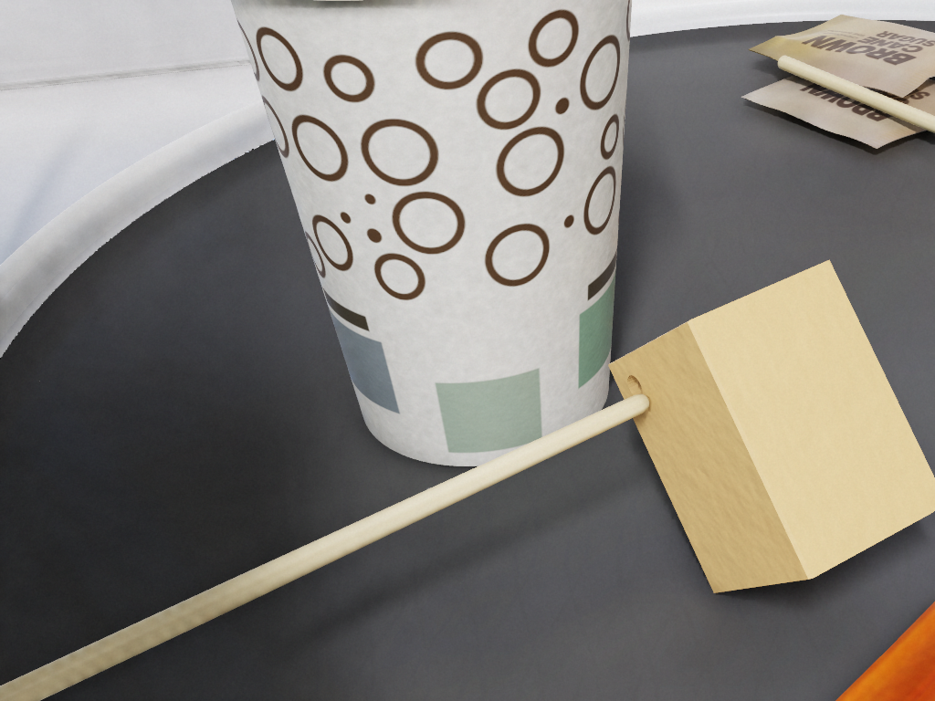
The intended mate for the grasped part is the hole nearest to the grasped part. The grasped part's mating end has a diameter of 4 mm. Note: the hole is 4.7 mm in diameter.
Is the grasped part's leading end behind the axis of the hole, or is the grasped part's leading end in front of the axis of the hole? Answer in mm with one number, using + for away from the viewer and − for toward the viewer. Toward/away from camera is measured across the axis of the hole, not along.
-2
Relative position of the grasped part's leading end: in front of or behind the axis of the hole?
In front
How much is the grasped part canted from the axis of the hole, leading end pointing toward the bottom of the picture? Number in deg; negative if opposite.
-1
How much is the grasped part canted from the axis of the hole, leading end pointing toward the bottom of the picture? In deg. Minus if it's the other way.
-1
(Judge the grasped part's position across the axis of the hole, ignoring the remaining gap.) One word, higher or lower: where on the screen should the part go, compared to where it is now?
higher
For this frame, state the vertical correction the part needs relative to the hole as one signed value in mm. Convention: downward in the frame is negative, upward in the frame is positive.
+3 mm
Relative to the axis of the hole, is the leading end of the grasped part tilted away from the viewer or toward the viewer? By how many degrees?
Toward, 2°
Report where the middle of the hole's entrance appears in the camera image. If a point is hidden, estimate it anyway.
x=635, y=386
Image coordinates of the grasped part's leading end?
x=646, y=400
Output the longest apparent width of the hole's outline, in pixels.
25 px
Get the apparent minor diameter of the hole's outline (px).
12 px
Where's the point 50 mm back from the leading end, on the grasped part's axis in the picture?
x=414, y=509
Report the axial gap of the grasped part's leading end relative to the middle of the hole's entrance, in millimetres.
0 mm
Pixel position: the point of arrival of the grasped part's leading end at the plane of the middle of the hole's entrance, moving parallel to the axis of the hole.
x=647, y=399
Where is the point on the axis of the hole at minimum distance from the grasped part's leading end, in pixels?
x=633, y=387
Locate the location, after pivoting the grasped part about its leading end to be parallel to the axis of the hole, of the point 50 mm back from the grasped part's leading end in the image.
x=415, y=505
